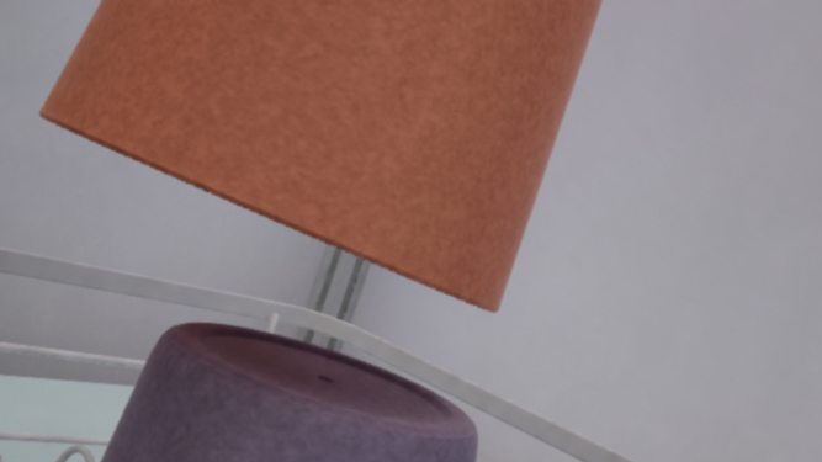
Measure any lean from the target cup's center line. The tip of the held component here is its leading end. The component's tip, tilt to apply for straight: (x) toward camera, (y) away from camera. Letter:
y

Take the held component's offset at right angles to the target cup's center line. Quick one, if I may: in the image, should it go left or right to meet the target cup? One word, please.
right

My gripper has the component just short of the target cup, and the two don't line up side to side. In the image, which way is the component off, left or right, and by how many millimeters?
Left, 17.6 mm

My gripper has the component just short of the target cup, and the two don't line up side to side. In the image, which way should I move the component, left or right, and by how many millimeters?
Right, 17.6 mm

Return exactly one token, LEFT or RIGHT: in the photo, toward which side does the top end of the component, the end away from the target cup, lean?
RIGHT
